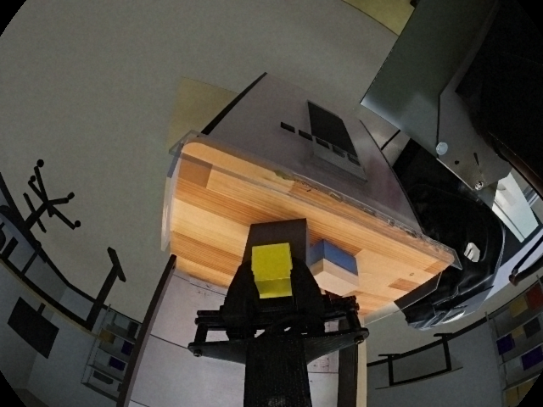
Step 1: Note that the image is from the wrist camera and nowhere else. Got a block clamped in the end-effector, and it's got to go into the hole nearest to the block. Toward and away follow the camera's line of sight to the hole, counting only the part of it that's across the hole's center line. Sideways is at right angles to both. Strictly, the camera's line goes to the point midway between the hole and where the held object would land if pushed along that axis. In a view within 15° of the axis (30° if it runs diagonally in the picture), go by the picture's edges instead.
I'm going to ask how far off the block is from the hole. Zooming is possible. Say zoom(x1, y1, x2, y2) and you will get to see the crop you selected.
zoom(210, 220, 320, 330)
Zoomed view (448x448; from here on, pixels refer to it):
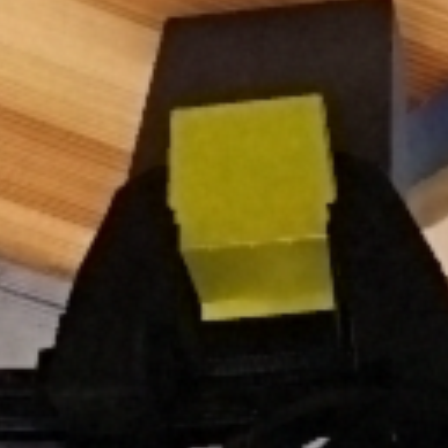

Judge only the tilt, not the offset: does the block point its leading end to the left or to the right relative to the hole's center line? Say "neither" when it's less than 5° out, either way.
left

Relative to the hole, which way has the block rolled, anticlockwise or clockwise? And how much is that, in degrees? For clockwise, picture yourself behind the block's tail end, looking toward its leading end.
anticlockwise, 8°

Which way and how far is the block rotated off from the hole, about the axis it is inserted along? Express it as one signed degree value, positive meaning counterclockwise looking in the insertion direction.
+8°

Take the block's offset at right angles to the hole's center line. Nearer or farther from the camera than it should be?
nearer

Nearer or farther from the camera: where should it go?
farther

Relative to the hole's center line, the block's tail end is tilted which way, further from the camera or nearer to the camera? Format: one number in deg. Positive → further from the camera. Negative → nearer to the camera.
-5

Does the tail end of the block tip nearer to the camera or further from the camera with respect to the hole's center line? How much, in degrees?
nearer, 5°

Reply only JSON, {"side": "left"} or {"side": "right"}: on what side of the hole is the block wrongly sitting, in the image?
{"side": "right"}

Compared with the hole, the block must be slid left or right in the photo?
Left
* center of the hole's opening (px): [232, 262]
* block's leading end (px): [268, 248]
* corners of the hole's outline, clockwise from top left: [177, 203], [306, 197], [294, 328], [153, 328]
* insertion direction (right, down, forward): [0.26, 0.74, 0.62]
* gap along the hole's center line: 6 mm
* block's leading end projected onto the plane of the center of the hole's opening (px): [275, 262]
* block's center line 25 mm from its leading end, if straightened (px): [232, 179]
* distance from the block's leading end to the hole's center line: 9 mm
